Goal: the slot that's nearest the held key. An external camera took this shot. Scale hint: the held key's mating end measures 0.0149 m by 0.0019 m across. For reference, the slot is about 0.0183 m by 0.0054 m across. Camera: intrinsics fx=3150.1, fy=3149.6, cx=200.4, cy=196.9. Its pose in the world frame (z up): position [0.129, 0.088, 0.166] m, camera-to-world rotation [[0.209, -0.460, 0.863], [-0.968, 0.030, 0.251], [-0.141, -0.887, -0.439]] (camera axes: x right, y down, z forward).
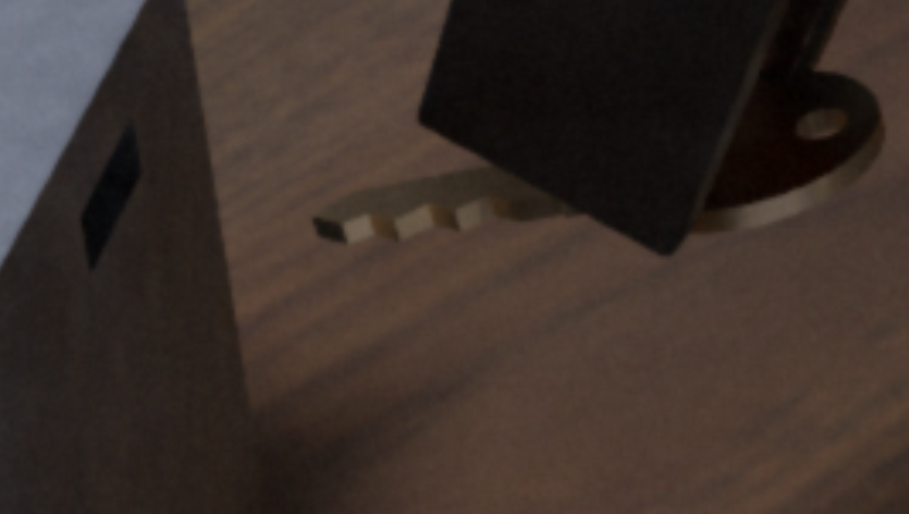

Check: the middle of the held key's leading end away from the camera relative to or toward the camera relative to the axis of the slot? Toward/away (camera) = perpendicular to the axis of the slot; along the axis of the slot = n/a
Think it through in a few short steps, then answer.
Leading end at (315, 224), slot at (111, 193)
Gap along the axis ≈ 18.2 mm
Pushed straight in, it lands at (97, 231)
Its miss has a component of 15.8 px toward the camera
Scale that way ≈ 3.41 px/mm
Offset = 15.8 / 3.41 = 4.6 mm
Answer: Toward

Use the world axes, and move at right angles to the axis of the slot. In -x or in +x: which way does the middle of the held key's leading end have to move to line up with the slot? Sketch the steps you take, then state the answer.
Move down in the image ≈ -3.0 mm, along [-0.46, 0.00, -0.89]
Move away from the camera ≈ 4.6 mm, along [0.89, 0.00, -0.46]
x: -3.0 × -0.46 + 4.6 × 0.89 = 5.5 mm
Answer: +x

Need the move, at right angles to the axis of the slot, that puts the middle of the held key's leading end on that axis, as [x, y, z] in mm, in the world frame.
[5.5, 0.0, 0.6]

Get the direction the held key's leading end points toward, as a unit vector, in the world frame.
[0.02, 0.99, -0.17]

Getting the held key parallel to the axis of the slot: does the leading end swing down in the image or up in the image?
Up

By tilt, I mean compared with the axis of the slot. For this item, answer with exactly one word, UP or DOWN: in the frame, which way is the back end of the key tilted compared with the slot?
UP

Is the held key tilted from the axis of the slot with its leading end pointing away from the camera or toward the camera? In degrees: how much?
5 degrees away

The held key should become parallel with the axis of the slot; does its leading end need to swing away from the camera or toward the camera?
Toward
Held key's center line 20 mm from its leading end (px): (555, 182)
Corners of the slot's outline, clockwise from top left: (132, 116), (141, 172), (90, 276), (80, 217)
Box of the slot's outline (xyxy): [80, 116, 141, 276]
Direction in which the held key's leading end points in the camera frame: [-0.93, 0.17, 0.34]
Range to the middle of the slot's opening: 26.2 cm
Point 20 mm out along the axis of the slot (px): (347, 186)
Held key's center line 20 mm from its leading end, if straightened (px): (563, 217)
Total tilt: 10 degrees
